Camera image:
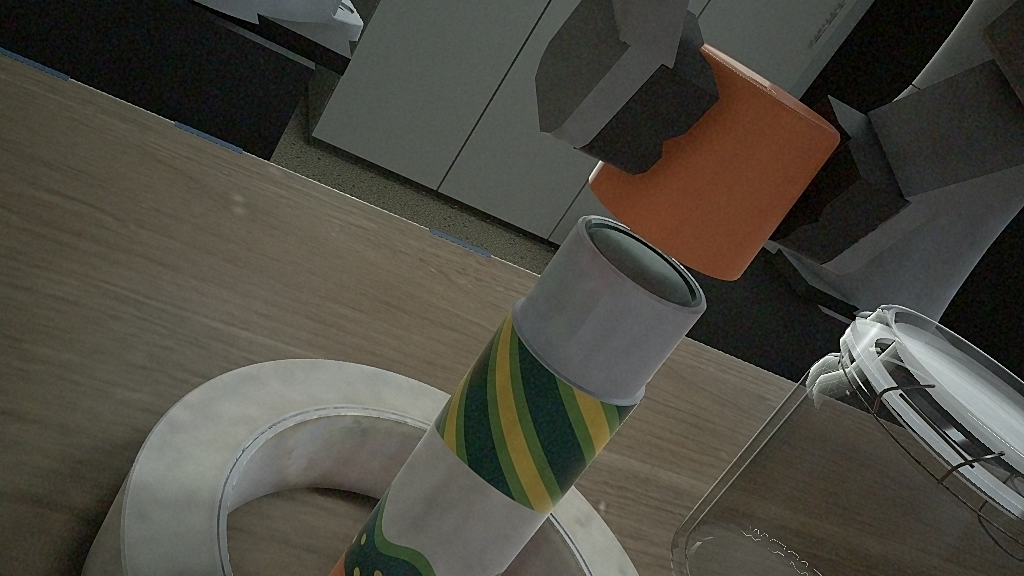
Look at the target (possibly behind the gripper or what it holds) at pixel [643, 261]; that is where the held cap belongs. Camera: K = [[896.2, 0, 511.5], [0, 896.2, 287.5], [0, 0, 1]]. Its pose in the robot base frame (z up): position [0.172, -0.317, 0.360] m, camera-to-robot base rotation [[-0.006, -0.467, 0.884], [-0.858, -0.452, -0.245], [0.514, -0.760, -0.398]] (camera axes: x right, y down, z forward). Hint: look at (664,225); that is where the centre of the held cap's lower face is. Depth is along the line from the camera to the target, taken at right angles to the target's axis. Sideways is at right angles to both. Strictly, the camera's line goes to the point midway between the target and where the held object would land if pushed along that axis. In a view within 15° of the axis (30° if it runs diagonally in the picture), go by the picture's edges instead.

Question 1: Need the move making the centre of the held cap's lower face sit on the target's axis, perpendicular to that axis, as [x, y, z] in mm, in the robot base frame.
[5.3, -2.9, 0.0]

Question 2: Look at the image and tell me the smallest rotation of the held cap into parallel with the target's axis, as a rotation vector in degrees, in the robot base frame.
[1, -2, 0]

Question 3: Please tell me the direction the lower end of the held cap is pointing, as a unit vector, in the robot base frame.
[-0.03, -0.02, -1.00]

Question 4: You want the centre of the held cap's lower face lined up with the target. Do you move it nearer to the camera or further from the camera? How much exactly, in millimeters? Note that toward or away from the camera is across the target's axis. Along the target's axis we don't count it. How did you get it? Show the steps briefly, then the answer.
Lower end at (664,225), target at (643,261)
Gap along the axis ≈ 8.2 mm
Pushed straight on, it lands at (632,267)
Its miss has a component of 11.8 px nearer to the camera
Scale that way ≈ 1.96 px/mm
Offset = 11.8 / 1.96 = 6.0 mm
Answer: 6.0 mm further

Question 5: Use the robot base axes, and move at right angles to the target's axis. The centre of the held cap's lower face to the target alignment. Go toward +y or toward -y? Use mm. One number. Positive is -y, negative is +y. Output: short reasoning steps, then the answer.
Move to the right ≈ 0.7 mm, along [-0.37, -0.93, 0.00]
Move further from the camera ≈ 6.0 mm, along [0.93, -0.37, 0.00]
y: 0.7 × -0.93 + 6.0 × -0.37 = -2.9 mm
Answer: 2.9

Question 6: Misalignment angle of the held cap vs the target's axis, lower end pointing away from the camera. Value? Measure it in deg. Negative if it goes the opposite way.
-1

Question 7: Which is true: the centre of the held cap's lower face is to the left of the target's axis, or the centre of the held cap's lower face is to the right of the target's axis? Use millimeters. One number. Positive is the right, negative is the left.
-0.7

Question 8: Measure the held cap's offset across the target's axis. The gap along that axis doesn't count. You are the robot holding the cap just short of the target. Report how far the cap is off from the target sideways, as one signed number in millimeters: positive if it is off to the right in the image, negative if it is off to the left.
-0.7 mm

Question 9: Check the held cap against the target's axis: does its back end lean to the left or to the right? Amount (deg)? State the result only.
2 degrees left

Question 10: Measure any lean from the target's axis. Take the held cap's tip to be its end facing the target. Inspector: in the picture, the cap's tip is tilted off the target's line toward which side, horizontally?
Right
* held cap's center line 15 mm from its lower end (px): (723,140)
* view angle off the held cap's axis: 76 degrees
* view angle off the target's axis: 73 degrees
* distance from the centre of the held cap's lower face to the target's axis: 6.1 mm
